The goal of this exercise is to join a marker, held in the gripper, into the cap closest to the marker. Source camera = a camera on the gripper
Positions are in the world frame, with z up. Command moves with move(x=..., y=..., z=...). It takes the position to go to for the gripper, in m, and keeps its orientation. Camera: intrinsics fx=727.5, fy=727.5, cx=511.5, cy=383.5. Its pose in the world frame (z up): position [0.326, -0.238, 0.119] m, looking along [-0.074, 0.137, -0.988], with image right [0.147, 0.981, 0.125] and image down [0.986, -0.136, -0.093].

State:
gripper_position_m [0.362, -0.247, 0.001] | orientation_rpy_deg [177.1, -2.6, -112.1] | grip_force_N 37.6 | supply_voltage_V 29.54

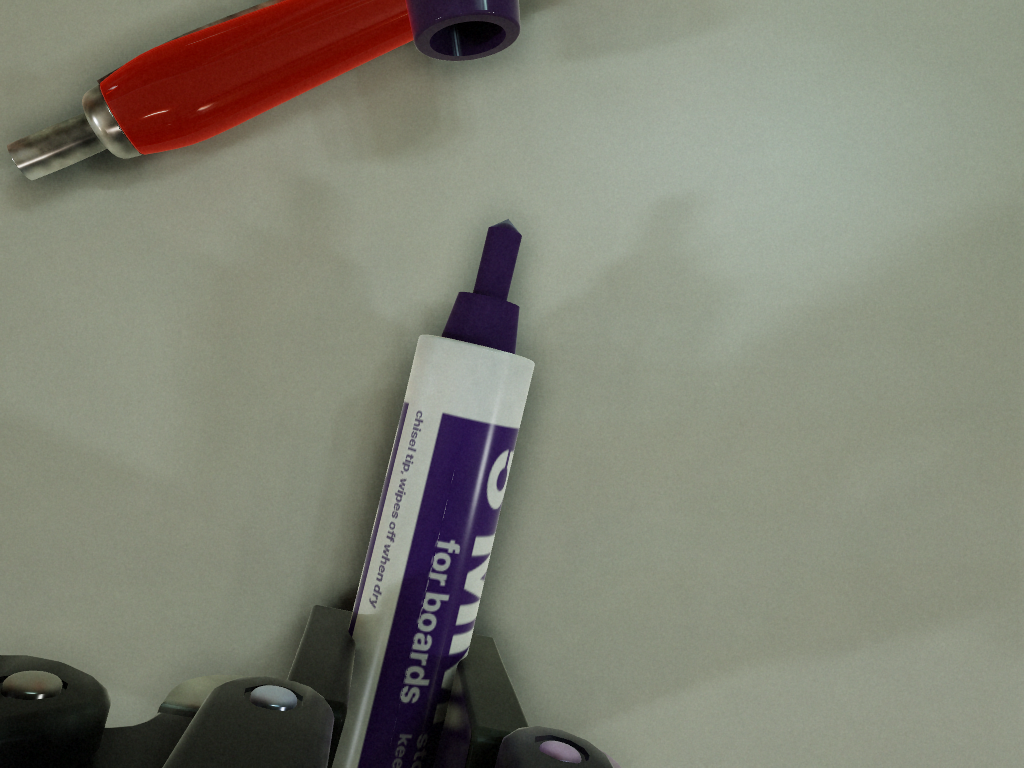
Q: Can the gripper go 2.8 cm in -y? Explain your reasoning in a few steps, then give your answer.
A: Now at [0.362, -0.247, 0.001]
Move by [0.000, -0.028, 0.000]
x: 0.362 + 0.000 = 0.362
y: -0.247 - 0.028 = -0.275
z: 0.001 + 0.000 = 0.001
Answer: move(x=0.362, y=-0.275, z=0.001)

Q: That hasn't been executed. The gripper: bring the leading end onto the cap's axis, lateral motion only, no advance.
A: move(x=0.362, y=-0.249, z=-0.002)
